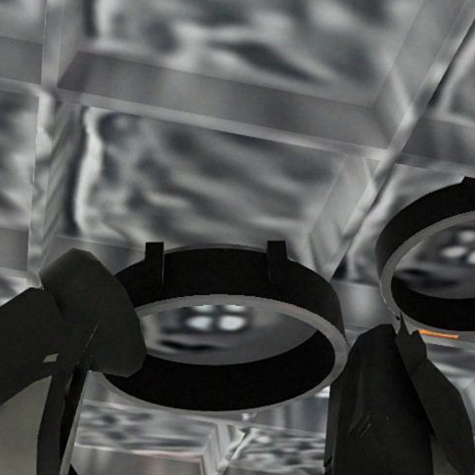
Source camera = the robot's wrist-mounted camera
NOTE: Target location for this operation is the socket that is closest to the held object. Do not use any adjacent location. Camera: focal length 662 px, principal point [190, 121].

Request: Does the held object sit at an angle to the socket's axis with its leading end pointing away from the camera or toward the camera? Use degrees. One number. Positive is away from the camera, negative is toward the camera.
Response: -5.7
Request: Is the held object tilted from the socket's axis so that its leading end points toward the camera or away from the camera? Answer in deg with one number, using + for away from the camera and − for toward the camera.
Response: -5.7
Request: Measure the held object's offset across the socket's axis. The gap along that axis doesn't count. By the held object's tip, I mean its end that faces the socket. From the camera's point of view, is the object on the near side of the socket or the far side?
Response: The near side.
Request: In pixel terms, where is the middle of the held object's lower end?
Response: [214, 304]
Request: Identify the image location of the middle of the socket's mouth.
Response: [193, 222]
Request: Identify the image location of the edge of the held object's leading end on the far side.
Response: [211, 356]
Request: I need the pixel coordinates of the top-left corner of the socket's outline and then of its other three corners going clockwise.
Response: [55, 99], [381, 160], [298, 314], [38, 273]
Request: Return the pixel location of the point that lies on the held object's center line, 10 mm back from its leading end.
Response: [216, 354]
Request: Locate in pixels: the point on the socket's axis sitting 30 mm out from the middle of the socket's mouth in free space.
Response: [187, 341]
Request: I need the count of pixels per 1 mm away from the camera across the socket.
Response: 3.0
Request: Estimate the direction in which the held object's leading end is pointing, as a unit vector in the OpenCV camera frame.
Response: [0.00, -0.71, 0.71]
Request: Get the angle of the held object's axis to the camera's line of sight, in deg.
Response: 60.6°
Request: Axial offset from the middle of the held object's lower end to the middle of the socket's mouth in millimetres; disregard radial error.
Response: 23.9 mm
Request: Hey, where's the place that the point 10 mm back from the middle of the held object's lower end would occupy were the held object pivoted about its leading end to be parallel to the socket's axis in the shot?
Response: [213, 351]
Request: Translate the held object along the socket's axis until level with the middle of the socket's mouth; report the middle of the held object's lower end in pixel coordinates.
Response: [216, 212]
